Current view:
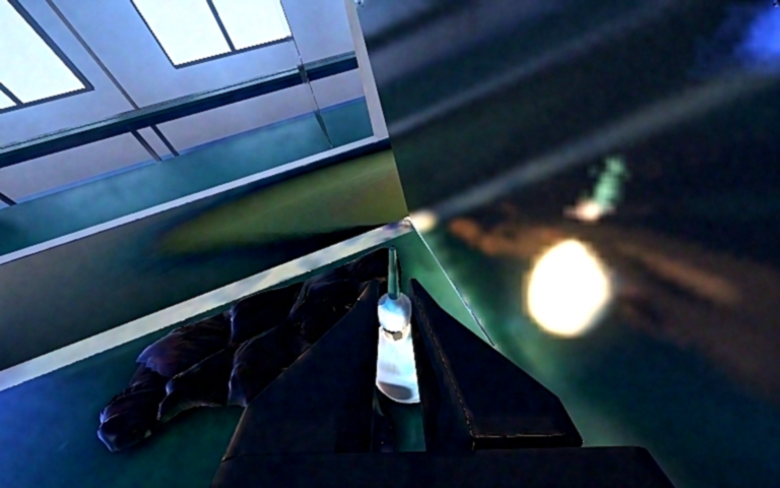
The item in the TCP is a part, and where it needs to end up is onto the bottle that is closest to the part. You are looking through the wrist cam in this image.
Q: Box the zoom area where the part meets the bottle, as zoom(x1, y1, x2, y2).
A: zoom(330, 250, 440, 360)
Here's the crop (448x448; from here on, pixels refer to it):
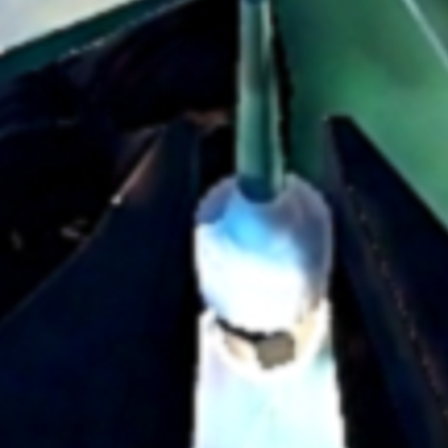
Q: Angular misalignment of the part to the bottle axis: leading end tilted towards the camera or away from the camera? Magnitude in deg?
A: 3° away
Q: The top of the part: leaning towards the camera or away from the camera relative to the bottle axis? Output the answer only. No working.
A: towards
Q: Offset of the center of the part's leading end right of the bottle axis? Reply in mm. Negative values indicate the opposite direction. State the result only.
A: 2
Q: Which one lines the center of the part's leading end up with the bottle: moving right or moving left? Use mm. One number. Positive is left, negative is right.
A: 2
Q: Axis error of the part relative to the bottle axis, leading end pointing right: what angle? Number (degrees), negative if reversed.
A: -8
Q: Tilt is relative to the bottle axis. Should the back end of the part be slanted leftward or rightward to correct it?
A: It should be slanted leftward.
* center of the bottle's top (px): (258, 294)
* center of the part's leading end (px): (264, 270)
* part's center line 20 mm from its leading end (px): (260, 173)
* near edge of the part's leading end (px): (285, 333)
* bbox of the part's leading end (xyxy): [196, 211, 332, 336]
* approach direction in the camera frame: [0.18, 0.72, 0.67]
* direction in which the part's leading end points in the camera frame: [0.03, 0.72, 0.69]
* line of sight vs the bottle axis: 30°
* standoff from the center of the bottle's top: 6 mm
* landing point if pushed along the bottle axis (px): (272, 293)
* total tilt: 9°
